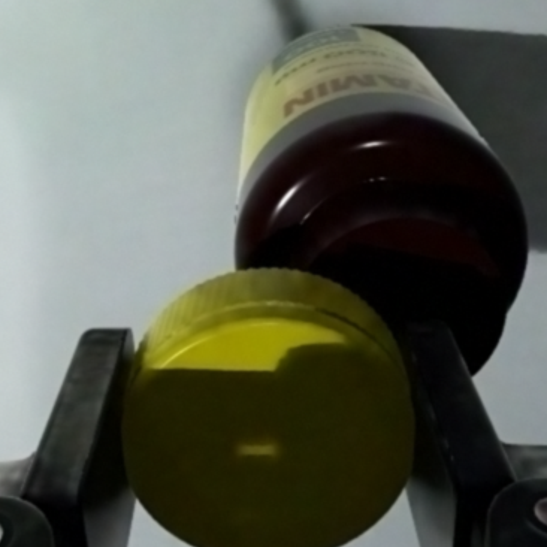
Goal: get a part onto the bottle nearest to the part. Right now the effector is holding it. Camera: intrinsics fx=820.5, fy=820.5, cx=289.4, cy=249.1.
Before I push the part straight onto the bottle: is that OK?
No. Shift the part 20.5 mm right and 6.1 mm to the near side. Then push it straight on.
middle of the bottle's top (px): (399, 317)
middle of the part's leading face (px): (268, 390)
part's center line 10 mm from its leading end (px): (269, 431)
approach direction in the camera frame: [-0.02, -0.41, 0.91]
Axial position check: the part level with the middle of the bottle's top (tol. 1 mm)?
no
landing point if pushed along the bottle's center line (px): (268, 370)
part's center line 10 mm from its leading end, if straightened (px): (268, 432)
